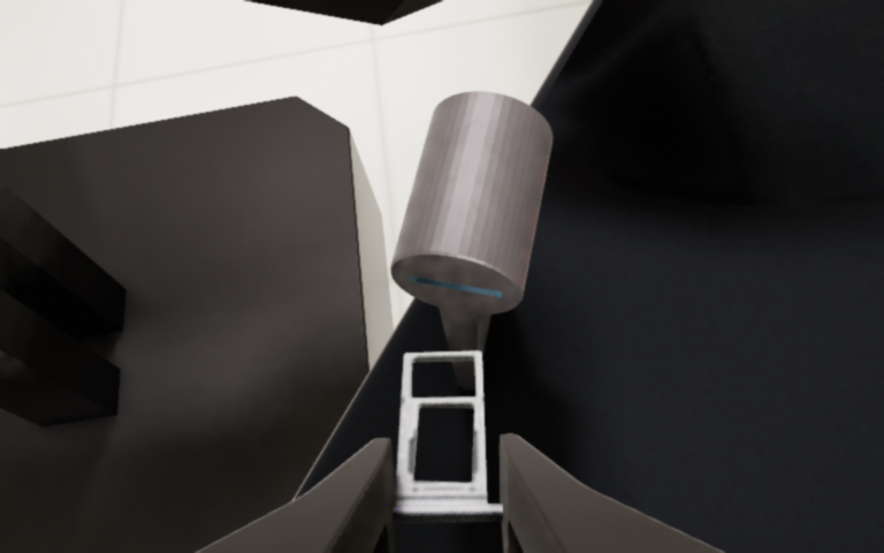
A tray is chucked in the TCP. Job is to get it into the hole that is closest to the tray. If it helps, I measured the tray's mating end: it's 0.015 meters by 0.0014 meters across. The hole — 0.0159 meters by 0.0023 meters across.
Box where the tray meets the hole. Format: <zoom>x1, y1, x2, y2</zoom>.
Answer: <zoom>270, 133, 690, 553</zoom>
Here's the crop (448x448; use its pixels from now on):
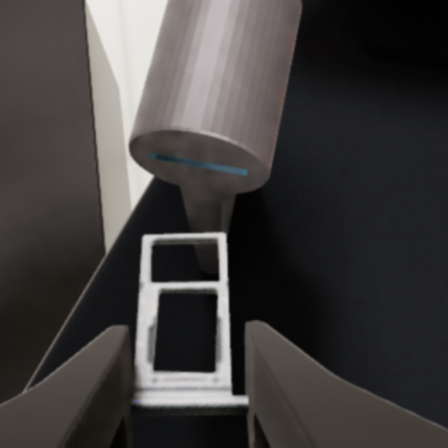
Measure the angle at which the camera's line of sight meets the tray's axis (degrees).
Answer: 54.2°
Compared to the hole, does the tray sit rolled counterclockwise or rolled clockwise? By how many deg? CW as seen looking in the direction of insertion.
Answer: counterclockwise, 0.1°
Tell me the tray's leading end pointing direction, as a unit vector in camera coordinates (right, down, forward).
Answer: [0.00, -0.75, 0.66]
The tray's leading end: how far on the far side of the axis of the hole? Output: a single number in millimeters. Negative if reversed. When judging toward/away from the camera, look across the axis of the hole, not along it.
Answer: -0.5
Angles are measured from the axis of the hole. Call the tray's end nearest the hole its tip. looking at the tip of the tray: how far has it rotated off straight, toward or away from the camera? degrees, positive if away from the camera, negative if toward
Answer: +18.2°
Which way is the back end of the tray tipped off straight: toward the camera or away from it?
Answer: The back end is tipped toward the camera.
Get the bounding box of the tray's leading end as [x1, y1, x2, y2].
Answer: [142, 231, 226, 237]
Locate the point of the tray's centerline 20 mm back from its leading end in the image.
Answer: [184, 336]
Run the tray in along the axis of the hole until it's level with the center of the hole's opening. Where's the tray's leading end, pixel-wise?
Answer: [200, 163]
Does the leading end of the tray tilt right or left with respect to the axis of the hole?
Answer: left
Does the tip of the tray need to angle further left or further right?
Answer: Further right
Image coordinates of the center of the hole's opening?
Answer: [197, 164]
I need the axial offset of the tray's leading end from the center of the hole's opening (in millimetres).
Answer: 14.0 mm
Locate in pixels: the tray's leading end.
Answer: [184, 234]
